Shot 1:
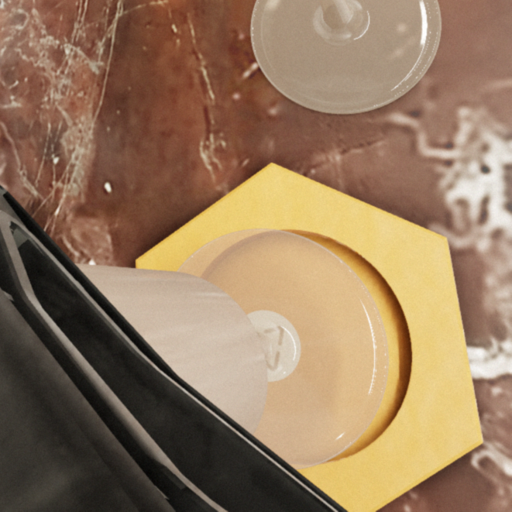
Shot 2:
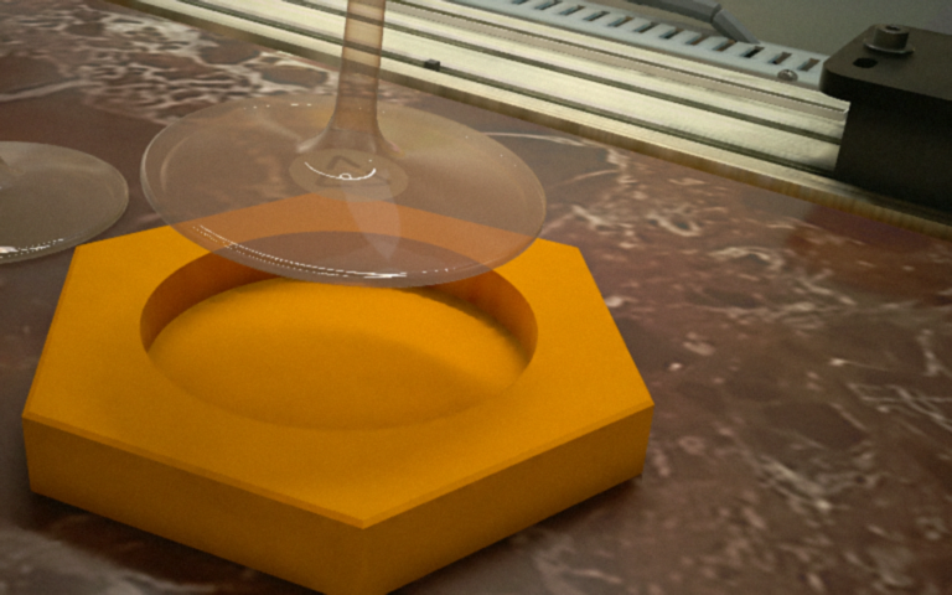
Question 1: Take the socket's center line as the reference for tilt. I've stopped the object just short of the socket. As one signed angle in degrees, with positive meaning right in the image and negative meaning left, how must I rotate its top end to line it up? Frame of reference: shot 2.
-4°
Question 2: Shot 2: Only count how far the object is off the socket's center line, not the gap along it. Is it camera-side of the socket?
Yes.
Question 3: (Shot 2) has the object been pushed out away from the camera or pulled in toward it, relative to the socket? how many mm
pulled in toward the camera, 3 mm
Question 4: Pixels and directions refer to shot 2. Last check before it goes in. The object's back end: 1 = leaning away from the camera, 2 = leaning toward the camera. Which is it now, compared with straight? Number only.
2
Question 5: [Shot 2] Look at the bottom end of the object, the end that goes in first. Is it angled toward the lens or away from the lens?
away
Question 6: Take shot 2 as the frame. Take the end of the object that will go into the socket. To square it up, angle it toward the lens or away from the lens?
Toward the lens
